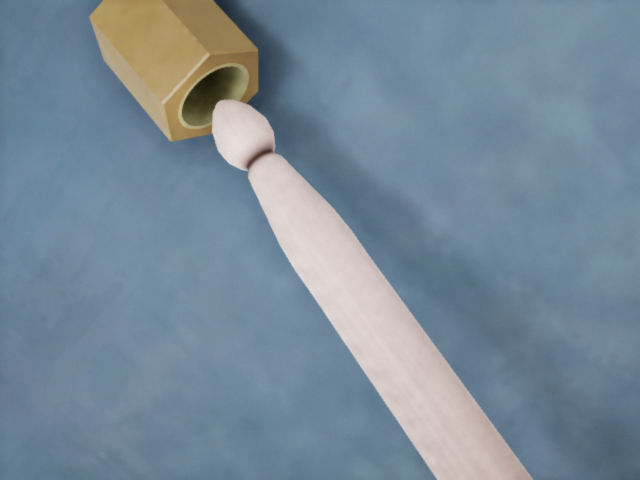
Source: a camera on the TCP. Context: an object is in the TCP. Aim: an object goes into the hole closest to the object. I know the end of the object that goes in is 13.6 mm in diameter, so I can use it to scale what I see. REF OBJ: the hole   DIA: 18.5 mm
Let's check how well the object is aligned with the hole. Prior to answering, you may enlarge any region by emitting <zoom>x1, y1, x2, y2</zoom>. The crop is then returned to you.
<zoom>170, 10, 420, 260</zoom>
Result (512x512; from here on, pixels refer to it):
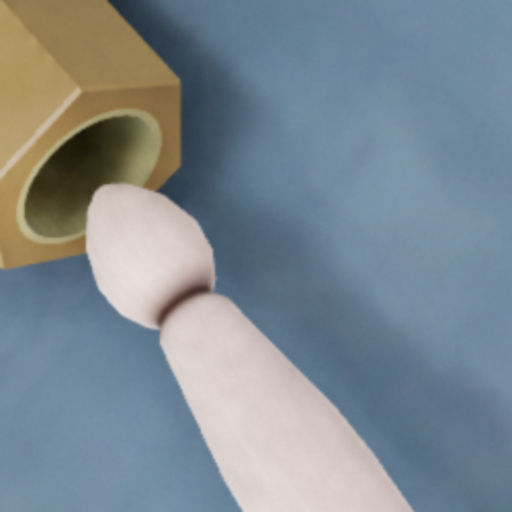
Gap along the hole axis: 1 mm
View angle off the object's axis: 56°
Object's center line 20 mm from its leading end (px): (190, 312)
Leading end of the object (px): (102, 190)
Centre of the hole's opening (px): (91, 178)
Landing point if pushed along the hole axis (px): (96, 183)
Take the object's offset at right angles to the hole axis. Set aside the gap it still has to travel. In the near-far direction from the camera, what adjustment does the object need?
Move it nearer the camera.
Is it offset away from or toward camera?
Away
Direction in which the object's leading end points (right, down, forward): [-0.55, -0.77, 0.33]
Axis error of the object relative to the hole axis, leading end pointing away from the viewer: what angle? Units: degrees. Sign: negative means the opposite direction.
4
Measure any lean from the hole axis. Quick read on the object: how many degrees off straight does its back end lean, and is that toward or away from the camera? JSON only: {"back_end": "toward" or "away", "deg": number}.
{"back_end": "toward", "deg": 4}
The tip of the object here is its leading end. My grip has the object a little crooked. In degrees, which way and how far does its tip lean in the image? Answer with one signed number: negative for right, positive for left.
-5°
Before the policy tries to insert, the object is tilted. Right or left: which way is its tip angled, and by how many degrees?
Right, 5 degrees
